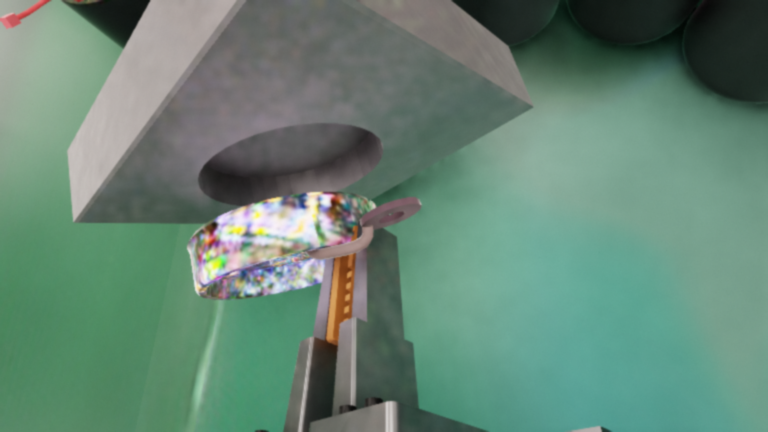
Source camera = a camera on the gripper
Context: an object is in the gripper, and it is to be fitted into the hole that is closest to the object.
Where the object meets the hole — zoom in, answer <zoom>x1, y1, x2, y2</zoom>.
<zoom>0, 20, 410, 430</zoom>
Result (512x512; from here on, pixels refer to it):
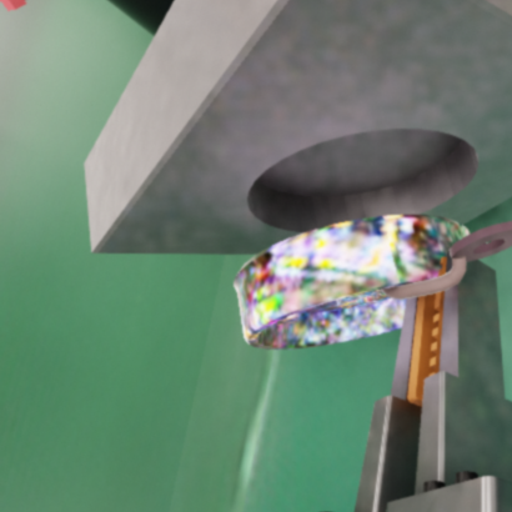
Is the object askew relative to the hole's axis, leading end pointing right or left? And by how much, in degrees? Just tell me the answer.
0°
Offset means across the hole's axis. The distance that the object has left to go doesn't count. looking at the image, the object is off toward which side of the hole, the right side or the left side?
the left side
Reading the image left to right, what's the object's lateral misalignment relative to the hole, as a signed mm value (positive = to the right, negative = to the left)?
-8.6 mm
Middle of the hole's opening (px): [369, 189]
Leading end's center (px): [358, 258]
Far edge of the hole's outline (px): [376, 227]
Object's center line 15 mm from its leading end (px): [368, 302]
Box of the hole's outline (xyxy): [247, 128, 478, 233]
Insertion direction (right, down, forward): [-0.27, -0.93, 0.26]
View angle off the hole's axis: 66°
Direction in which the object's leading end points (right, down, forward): [-0.26, -0.92, 0.27]
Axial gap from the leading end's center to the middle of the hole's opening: 22.5 mm
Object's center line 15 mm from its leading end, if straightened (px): [368, 302]
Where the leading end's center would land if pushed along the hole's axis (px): [344, 195]
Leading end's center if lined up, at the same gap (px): [384, 251]
